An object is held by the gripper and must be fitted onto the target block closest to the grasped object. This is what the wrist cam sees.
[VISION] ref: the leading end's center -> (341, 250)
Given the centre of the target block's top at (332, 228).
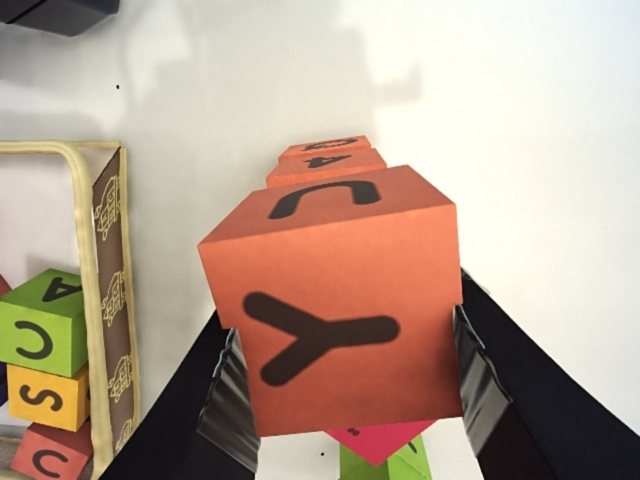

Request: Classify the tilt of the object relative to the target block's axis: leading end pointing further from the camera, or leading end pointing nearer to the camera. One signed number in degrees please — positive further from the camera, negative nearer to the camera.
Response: 1
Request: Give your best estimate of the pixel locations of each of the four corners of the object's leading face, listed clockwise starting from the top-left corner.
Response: (251, 190), (408, 163), (423, 305), (284, 324)
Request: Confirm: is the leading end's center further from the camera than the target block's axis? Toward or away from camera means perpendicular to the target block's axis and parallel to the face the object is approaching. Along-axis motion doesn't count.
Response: No
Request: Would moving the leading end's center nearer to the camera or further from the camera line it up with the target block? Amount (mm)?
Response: 4.3 mm further
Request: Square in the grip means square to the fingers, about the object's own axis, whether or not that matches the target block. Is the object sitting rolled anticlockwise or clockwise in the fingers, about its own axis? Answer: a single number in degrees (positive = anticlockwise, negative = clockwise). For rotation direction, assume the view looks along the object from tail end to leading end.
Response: 1
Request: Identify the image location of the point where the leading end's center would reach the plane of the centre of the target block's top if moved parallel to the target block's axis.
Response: (340, 218)
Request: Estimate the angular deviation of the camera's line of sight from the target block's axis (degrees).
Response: 19
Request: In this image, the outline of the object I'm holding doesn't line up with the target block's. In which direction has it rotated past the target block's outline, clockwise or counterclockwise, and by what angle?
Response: Counterclockwise, 3°.
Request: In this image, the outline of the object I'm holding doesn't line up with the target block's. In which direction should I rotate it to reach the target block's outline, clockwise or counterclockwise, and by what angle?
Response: Clockwise, 3°.
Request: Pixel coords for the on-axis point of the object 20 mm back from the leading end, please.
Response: (341, 276)
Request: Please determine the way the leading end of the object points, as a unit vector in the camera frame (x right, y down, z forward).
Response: [0.05, -0.34, 0.94]
